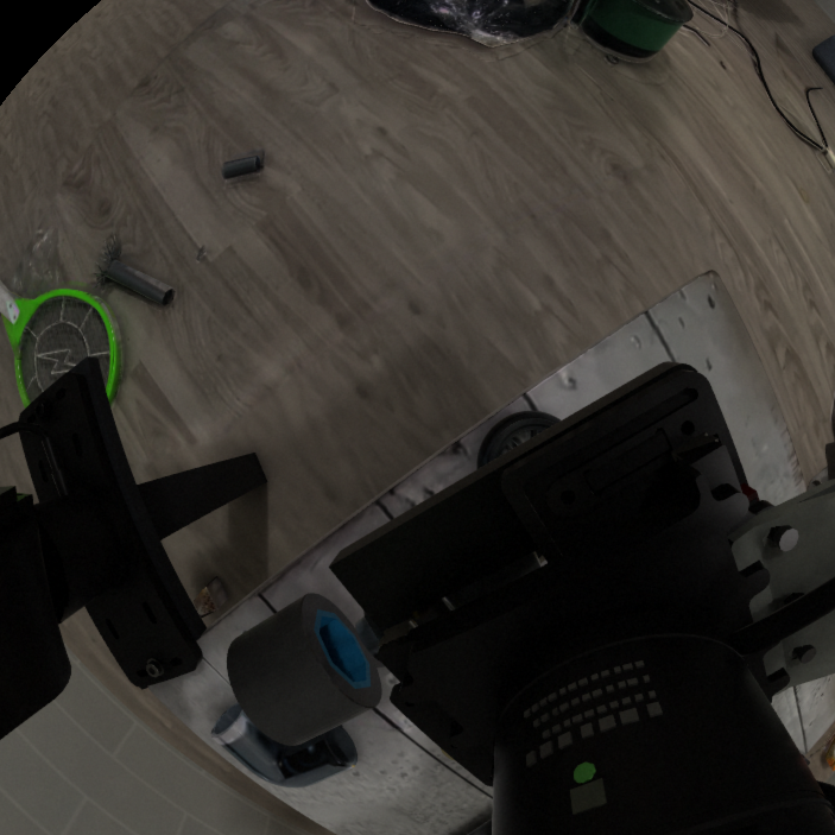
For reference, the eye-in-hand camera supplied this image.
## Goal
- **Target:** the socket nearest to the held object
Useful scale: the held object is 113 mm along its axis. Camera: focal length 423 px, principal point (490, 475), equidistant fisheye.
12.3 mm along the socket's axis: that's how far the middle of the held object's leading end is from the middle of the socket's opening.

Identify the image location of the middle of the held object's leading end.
(371, 642)
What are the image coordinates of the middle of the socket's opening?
(343, 648)
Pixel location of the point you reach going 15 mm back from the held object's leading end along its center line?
(399, 622)
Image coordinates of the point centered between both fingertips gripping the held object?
(495, 562)
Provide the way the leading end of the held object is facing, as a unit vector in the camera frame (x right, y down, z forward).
[-0.79, 0.58, -0.17]
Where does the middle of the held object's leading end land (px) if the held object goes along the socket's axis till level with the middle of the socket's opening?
(348, 655)
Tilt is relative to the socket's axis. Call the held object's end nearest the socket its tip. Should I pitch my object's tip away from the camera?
Yes.
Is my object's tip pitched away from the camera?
No.
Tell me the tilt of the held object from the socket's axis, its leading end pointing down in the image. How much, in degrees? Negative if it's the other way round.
5
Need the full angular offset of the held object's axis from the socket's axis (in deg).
5°
